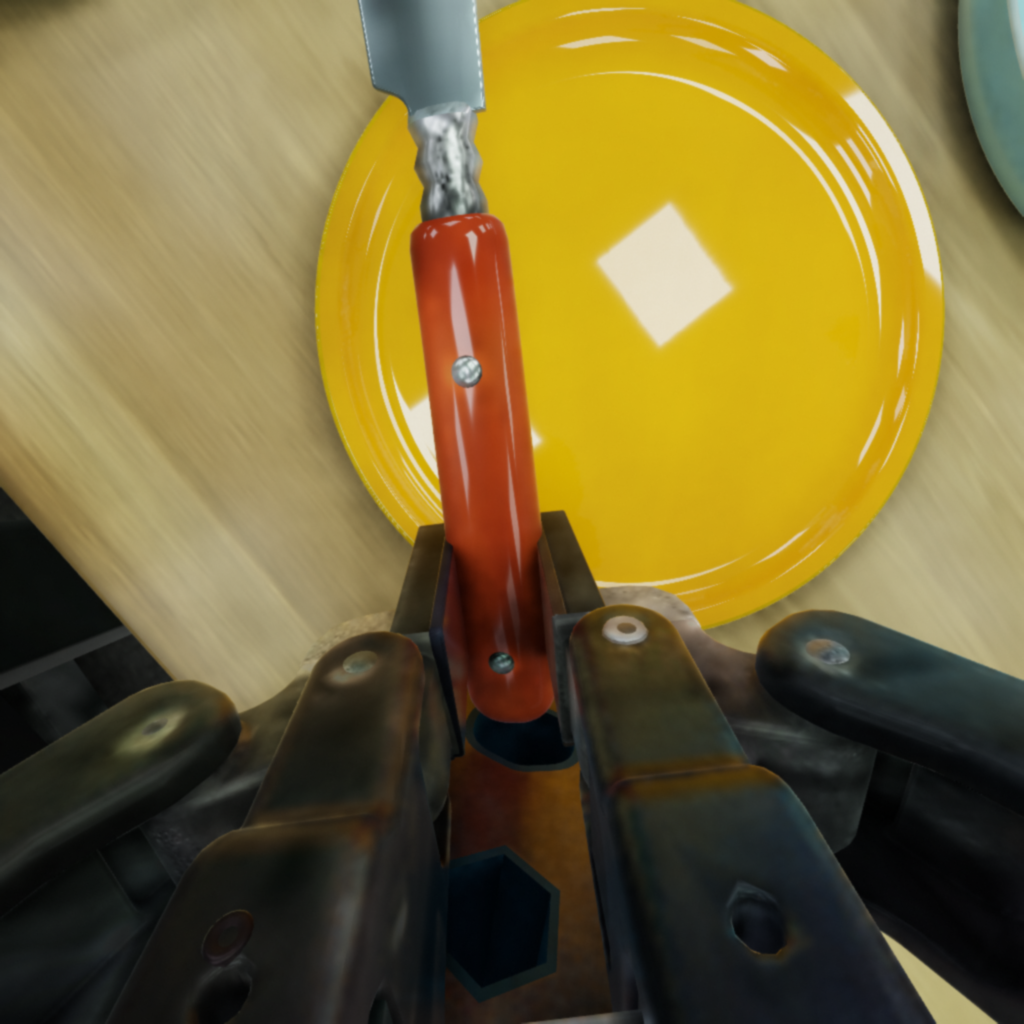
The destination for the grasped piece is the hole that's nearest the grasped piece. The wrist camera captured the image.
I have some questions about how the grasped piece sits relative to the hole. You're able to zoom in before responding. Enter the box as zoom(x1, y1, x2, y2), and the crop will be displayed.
zoom(320, 410, 720, 810)
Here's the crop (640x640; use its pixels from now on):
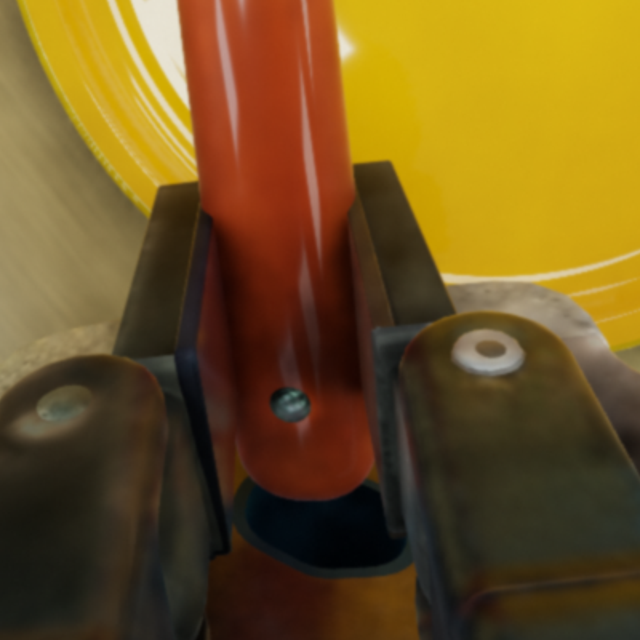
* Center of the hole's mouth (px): (326, 516)
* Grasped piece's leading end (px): (313, 486)
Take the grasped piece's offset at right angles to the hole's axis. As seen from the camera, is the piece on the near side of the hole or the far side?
far
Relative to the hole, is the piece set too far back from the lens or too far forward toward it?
Too far back from the lens, 2 mm.
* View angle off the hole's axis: 50°
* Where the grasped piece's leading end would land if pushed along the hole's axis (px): (311, 501)
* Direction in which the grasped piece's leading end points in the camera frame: [0.10, 0.94, 0.32]
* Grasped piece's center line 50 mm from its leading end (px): (264, 99)
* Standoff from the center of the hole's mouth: 2 mm
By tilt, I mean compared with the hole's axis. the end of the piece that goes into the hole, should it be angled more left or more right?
left
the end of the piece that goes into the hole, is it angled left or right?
right
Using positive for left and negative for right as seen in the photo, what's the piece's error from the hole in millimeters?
+2 mm
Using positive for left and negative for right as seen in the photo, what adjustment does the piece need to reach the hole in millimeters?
-2 mm
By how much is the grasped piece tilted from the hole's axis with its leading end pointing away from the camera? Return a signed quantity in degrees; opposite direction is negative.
+4
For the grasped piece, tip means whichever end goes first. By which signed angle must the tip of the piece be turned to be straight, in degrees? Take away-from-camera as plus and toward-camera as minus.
-4°
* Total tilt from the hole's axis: 13°
